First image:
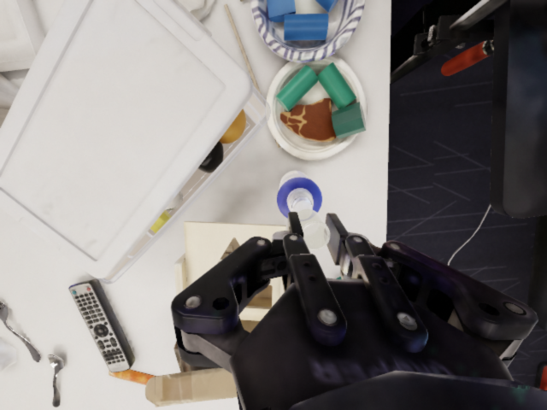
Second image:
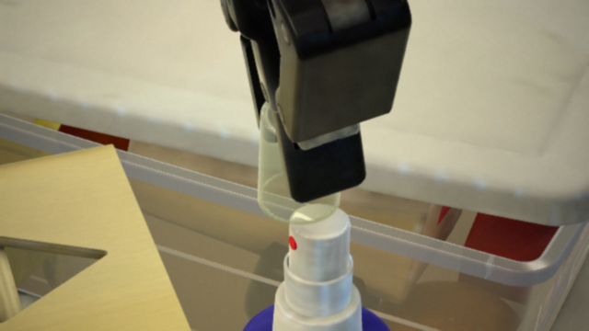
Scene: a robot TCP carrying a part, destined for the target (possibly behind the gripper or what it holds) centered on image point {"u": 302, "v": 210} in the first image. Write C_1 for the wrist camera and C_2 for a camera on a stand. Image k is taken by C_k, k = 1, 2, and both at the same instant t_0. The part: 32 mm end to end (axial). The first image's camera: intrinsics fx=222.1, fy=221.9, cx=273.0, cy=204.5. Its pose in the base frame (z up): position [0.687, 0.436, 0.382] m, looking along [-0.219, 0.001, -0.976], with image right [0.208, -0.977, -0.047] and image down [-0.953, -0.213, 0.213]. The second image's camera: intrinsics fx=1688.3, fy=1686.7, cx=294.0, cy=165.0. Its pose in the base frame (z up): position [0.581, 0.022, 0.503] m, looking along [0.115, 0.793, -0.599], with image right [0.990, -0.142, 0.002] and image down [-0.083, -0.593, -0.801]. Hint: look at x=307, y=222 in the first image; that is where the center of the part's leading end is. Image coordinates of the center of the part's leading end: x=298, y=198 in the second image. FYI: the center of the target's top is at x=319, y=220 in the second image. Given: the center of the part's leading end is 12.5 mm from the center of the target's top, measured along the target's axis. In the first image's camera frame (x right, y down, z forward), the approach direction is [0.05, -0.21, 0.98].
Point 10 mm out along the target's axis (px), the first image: x=303, y=213
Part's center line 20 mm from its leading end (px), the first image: x=311, y=230
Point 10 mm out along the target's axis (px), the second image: x=320, y=193
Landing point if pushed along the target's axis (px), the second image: x=298, y=231
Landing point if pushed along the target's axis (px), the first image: x=305, y=218

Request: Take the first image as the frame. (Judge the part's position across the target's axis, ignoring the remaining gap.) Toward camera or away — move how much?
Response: 8 mm toward the camera.

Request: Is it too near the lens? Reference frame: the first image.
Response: No

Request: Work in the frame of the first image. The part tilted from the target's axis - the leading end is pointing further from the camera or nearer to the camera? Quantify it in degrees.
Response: 2° nearer

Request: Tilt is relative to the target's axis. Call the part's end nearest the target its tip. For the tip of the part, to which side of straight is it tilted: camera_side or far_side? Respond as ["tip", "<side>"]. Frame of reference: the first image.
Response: ["tip", "camera_side"]

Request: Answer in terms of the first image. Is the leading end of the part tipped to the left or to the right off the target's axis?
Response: Left

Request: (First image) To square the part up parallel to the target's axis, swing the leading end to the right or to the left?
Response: Right

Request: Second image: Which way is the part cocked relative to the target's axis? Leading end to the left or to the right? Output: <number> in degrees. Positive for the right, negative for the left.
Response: -1
